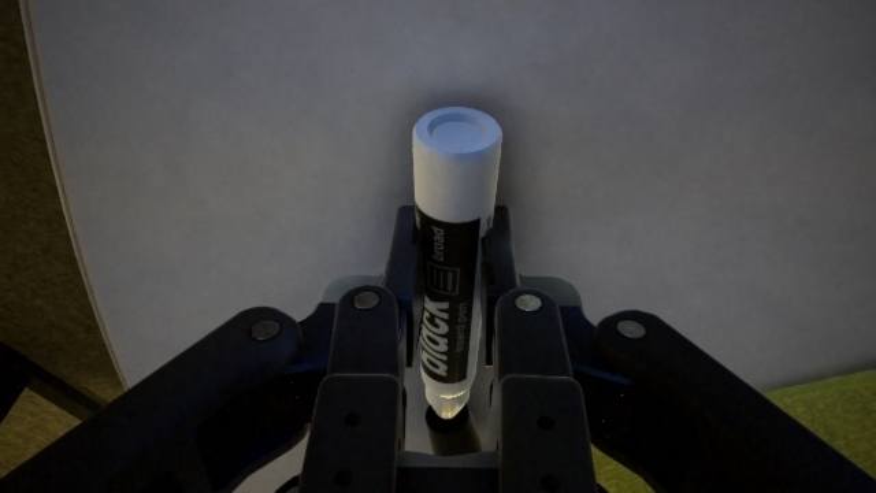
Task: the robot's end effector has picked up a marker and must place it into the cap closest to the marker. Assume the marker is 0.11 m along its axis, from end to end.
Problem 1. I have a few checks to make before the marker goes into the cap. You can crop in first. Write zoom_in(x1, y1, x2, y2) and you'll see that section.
zoom_in(340, 330, 500, 490)
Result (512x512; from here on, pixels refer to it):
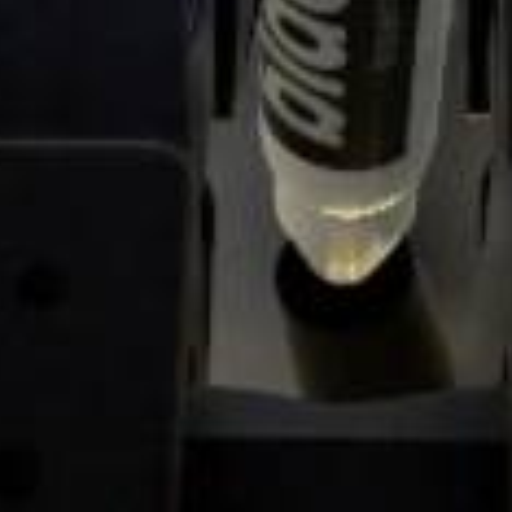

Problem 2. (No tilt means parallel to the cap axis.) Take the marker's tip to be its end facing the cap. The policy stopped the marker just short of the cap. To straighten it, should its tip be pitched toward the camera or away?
Its tip should be pitched toward the camera.

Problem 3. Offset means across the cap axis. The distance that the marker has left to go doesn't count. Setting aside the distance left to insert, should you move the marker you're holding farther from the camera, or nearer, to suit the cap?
Nearer

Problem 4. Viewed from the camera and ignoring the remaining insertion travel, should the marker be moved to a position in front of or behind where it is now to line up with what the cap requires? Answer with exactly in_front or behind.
in_front

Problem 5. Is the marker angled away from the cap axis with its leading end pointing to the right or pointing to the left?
left

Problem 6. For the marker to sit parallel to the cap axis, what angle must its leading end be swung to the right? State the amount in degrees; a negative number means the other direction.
10
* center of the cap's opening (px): [344, 269]
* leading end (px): [343, 248]
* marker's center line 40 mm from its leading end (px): [352, 19]
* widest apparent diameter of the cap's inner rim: 138 px
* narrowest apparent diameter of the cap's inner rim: 119 px
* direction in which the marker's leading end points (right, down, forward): [-0.01, 0.72, 0.70]
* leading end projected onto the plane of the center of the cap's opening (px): [346, 257]
